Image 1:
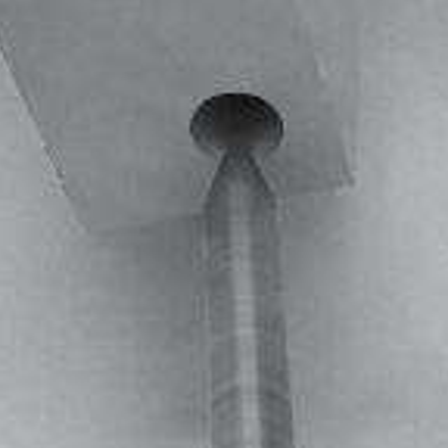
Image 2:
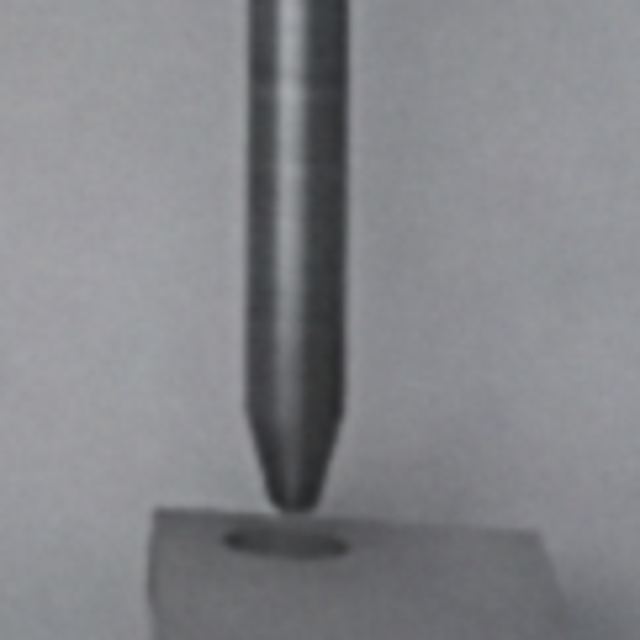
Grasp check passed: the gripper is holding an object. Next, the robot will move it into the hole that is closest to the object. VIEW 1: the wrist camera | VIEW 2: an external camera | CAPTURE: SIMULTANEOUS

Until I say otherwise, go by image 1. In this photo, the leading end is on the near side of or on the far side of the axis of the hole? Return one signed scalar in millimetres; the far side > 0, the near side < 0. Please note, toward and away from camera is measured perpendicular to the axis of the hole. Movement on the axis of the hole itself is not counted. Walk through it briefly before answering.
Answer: Image 1: leading end at (237, 158), hole at (236, 129)
Image 2: leading end at (294, 510), hole at (287, 543)
Let g be the gap along the axis, d the offset away from image 1's camera, and s the offset to the right in image 1
s ≈ 0.2 mm
In image 1 it looks 2.3 mm out along the axis: 0.65 g + 0.76 d = 2.3
In image 2 it looks 2.0 mm out along the axis: 0.98 g + 0.21 d + 0.06 s = 2.0
Solving: g = 1.7 mm, d = 1.6 mm
Answer: 1.6
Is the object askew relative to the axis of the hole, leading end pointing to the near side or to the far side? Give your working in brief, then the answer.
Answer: If it were straight, the object would be seen about 41° from end-on
It's seen about 46° from end-on
Its tail end leans 46 - 41 = 5° to the far side, so its leading end points to the near side
Answer: Near side
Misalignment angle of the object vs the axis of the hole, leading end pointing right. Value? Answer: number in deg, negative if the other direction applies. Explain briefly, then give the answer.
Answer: Leading end at (237, 158)
20 mm back along its center line: (248, 353)
If it were straight, that would be at (224, 338)
The difference has a component of 25.1 px right
At about 13.54 px/mm, that's 25.1 / 13.54 = 1.9 mm
Its tail end leans asin(1.9 / 20) = 5° that way, so its leading end points left
Answer: -5
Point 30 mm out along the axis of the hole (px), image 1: (215, 407)
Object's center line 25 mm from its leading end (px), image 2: (297, 89)
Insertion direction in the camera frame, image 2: [-0.08, 0.99, 0.14]
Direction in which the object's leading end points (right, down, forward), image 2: [-0.01, 1.00, 0.04]
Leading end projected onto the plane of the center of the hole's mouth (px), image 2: (292, 538)
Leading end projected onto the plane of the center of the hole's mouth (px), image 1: (238, 144)
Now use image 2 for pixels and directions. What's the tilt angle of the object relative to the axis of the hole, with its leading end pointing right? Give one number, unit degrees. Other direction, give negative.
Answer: 4
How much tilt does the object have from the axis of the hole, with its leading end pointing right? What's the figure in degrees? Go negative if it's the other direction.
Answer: 4
